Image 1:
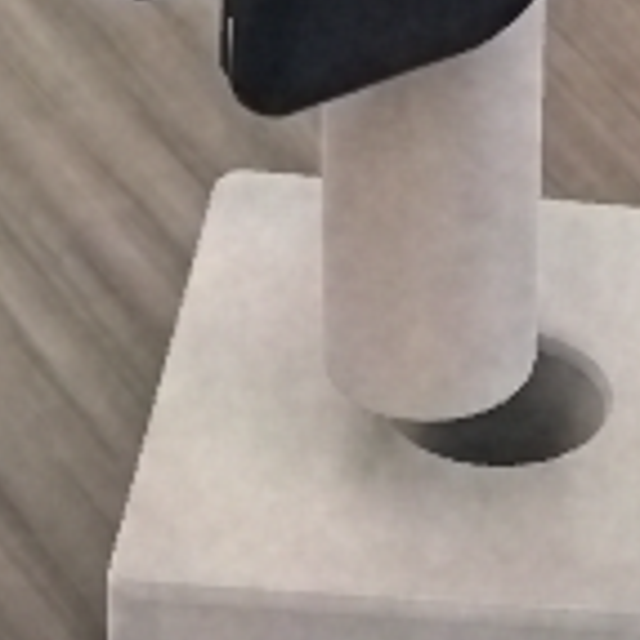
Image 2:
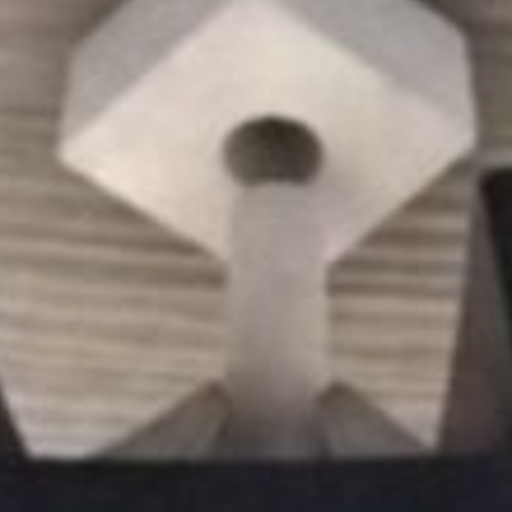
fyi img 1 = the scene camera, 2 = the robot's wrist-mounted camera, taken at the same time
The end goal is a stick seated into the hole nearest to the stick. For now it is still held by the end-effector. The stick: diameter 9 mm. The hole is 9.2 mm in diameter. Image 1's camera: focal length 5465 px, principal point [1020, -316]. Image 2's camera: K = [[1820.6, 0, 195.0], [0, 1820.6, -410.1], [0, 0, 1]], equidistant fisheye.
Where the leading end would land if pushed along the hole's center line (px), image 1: [426, 426]
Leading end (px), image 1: [428, 359]
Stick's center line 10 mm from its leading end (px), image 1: [430, 167]
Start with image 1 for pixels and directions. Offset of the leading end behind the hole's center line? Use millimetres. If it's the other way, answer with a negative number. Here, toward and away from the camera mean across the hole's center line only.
-2.7
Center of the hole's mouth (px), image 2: [272, 157]
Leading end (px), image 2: [277, 212]
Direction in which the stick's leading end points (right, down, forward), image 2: [0.04, -0.44, 0.90]
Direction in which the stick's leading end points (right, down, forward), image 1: [-0.06, 0.86, 0.50]
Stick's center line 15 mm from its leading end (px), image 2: [276, 330]
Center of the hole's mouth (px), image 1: [497, 390]
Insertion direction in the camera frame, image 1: [-0.08, 0.87, 0.49]
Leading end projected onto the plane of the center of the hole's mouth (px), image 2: [277, 187]
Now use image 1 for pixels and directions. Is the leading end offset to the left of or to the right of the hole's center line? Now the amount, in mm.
3.0 mm left
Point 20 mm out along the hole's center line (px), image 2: [270, 309]
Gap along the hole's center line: 3.5 mm
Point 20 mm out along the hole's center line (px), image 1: [515, 1]
